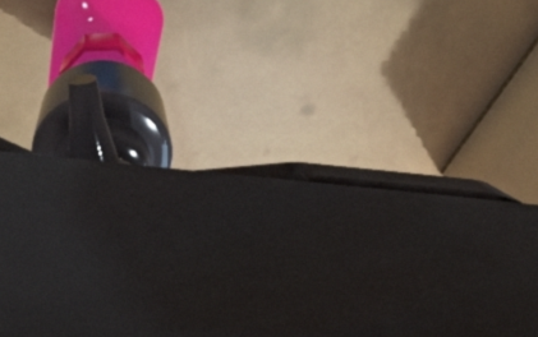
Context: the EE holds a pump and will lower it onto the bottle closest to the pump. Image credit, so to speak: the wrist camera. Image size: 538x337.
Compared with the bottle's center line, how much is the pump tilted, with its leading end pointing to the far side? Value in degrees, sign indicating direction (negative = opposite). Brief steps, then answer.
If it were straight, the pump would be seen about 21° from end-on
It's seen about 26° from end-on
Its back end leans 26 - 21 = 5° to the far side, so its leading end points to the near side
Answer: -5
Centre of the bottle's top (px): (102, 89)
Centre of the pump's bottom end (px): (102, 120)
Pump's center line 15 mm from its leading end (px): (102, 146)
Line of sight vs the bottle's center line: 18 deg
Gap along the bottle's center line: 28.5 mm
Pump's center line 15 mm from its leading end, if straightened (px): (101, 141)
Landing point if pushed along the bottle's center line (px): (103, 89)
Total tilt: 6 deg
